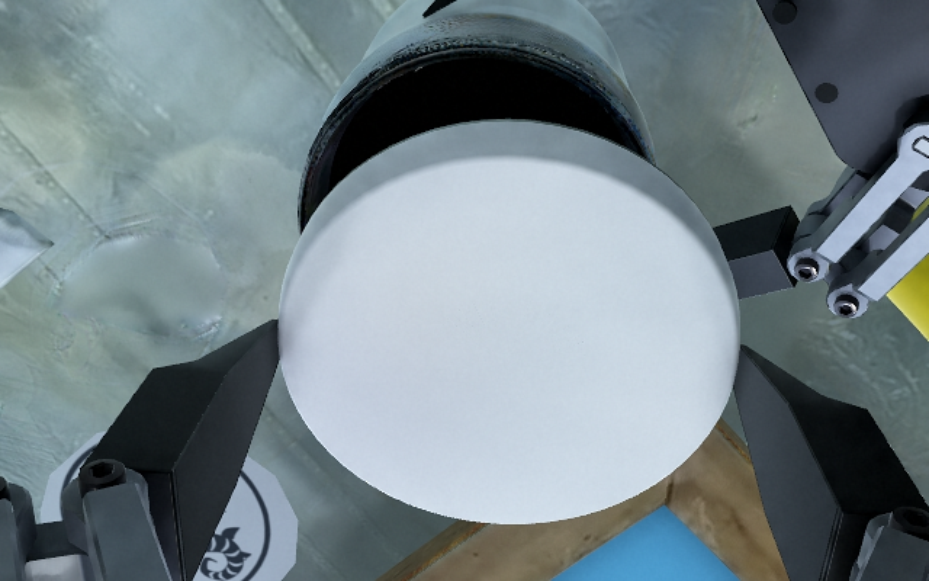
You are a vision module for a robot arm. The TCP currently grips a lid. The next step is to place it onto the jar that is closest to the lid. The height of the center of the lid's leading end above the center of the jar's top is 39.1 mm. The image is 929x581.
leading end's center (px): [506, 326]
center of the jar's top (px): [478, 235]
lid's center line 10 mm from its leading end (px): [505, 357]
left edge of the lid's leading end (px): [286, 313]
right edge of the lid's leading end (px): [729, 340]
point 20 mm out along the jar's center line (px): [475, 268]
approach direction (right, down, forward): [0.05, -0.41, 0.91]
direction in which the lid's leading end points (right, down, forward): [0.06, -0.54, 0.84]
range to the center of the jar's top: 22.1 cm
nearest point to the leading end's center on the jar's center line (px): [471, 306]
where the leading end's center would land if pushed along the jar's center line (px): [508, 252]
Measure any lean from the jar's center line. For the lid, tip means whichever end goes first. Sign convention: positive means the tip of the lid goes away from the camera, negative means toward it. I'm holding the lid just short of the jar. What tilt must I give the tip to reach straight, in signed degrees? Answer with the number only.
9
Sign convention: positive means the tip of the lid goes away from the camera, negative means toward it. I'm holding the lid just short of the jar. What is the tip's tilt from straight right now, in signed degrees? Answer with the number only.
-9
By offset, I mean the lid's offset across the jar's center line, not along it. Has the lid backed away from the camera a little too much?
Yes
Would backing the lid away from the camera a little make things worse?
Yes
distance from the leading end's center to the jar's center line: 8.1 mm
